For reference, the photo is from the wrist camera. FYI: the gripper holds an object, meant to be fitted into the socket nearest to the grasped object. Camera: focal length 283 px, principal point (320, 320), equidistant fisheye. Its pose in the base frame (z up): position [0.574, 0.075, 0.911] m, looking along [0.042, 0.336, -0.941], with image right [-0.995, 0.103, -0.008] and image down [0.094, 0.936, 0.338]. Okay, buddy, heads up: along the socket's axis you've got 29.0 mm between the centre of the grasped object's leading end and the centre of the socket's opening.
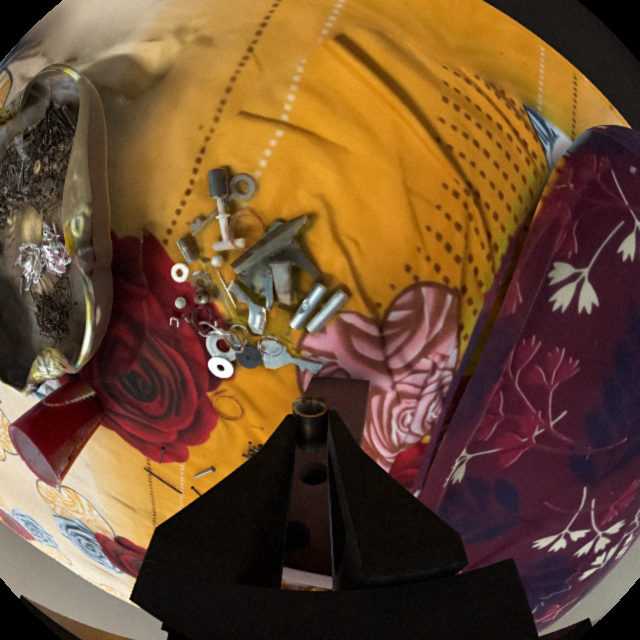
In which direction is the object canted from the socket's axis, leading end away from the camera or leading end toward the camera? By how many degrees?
away, 2°
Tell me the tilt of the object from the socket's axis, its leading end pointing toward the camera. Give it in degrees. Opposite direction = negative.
-2
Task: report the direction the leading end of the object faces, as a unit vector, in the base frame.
[0.10, 0.99, -0.03]
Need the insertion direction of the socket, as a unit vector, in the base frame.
[0.08, 1.00, 0.00]
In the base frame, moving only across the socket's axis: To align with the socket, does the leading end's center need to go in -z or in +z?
-z
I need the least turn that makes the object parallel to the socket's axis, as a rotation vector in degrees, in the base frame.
[2, 0, 1]
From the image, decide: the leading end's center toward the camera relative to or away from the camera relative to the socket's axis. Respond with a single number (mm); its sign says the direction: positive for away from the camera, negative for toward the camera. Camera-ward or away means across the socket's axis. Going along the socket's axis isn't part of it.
-5
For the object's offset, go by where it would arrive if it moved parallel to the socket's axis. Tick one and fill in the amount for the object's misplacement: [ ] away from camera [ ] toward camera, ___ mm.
Toward camera, 5 mm
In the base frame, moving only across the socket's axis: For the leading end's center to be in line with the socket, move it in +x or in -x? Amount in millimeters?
0 mm
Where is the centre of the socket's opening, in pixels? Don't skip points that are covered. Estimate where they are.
(313, 472)
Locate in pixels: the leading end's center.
(311, 440)
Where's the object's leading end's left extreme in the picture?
(294, 440)
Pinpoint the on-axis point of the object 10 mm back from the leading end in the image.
(311, 423)
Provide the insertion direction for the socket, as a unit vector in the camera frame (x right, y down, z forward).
[0.03, 0.94, 0.34]
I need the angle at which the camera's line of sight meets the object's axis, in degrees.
44°
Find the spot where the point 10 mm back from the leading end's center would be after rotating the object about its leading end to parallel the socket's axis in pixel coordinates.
(310, 423)
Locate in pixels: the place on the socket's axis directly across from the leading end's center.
(311, 432)
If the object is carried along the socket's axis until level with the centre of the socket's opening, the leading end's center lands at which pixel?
(314, 480)
